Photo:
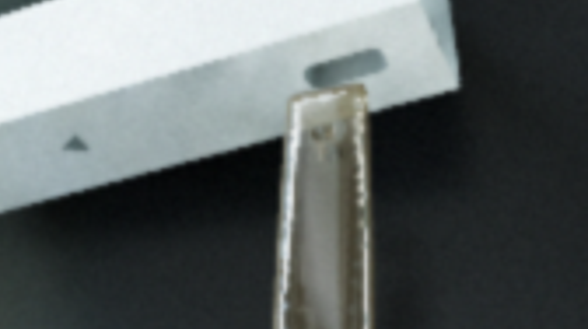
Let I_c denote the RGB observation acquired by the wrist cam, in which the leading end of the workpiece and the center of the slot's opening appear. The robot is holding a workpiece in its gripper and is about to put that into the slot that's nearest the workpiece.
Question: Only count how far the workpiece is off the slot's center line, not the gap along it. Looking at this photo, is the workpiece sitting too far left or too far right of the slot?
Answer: It's sitting too far left.

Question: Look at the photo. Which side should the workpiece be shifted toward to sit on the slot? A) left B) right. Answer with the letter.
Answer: B

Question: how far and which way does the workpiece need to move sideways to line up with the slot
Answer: 3.6 mm right

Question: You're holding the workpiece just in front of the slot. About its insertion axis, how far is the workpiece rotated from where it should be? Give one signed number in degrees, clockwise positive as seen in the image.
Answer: +8°

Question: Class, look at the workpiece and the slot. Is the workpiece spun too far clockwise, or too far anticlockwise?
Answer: clockwise

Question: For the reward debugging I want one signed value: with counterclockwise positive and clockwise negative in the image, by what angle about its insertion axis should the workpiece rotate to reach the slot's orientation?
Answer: 8°

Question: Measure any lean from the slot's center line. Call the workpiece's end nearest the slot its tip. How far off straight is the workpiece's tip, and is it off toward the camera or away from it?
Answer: 6°, away from the camera

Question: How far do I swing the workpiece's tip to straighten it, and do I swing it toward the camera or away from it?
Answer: 6°, toward the camera

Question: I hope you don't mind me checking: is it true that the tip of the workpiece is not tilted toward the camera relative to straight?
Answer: Yes

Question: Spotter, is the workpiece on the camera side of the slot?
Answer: No

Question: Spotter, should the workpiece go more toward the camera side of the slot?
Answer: Yes
